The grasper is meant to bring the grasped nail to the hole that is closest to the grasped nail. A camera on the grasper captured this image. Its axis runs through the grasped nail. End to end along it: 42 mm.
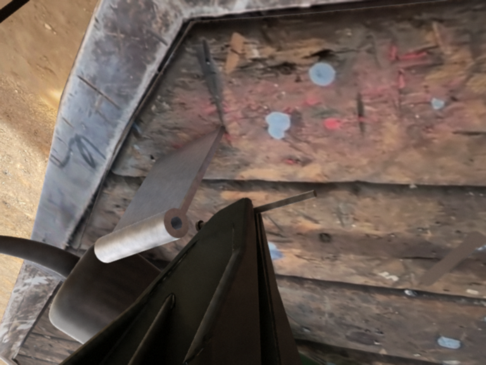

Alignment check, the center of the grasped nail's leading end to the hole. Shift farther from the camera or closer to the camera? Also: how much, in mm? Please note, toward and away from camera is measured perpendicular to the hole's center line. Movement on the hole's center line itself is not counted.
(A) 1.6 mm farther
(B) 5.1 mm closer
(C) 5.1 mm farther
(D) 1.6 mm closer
C

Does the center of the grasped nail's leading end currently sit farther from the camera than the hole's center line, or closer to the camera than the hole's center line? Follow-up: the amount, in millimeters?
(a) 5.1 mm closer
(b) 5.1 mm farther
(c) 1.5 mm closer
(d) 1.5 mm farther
a

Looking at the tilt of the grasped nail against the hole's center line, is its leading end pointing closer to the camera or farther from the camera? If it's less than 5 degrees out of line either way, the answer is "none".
closer
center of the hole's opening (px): (176, 223)
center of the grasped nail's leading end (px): (199, 226)
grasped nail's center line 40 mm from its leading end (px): (309, 195)
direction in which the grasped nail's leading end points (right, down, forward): [-0.80, 0.26, 0.53]
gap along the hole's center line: 16.2 mm
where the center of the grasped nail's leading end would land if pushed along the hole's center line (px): (169, 237)
